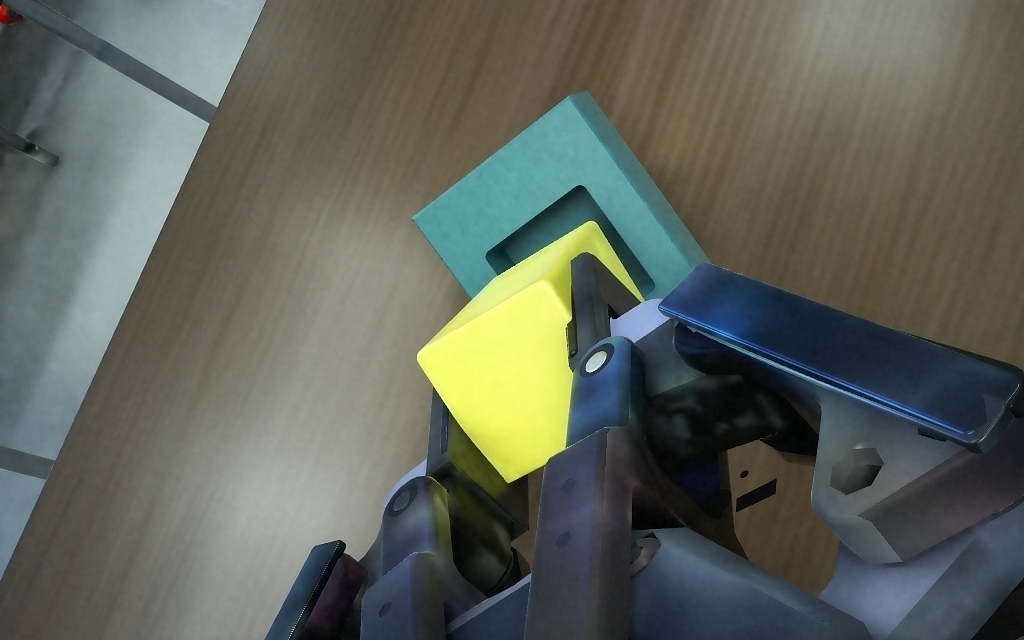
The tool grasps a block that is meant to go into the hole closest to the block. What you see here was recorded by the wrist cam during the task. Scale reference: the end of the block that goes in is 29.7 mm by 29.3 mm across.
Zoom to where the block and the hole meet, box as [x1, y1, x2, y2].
[390, 100, 770, 480]
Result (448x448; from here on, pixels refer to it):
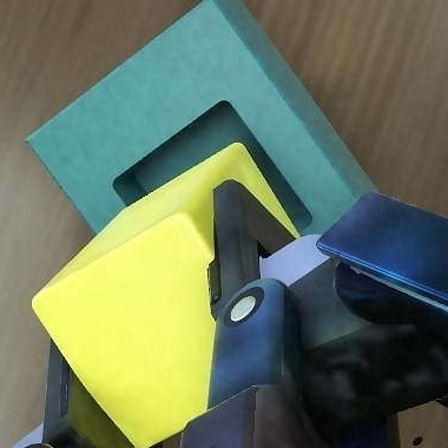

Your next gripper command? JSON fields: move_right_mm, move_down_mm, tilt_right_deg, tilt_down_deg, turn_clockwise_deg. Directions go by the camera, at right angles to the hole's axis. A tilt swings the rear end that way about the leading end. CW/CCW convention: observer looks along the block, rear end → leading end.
{"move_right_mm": -3.3, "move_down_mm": -5.2, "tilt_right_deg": 0, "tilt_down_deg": -1, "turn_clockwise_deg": -5}

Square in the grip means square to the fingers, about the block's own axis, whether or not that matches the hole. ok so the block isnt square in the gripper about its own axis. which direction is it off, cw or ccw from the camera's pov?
cw

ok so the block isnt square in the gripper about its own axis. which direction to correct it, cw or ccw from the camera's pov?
ccw

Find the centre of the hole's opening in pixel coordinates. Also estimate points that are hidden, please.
(210, 201)

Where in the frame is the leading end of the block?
(217, 239)

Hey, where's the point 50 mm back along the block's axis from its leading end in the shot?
(166, 320)

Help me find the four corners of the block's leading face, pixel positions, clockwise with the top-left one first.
(117, 212), (240, 138), (320, 267), (195, 335)

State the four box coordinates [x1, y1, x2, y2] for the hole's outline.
[109, 96, 316, 301]

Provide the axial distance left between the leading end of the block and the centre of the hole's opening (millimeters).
11.0 mm

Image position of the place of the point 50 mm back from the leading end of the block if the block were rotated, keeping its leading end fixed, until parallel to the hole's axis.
(164, 315)

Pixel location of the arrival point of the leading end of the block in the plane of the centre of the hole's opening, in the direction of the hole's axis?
(226, 226)

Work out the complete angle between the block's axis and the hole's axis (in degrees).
1°
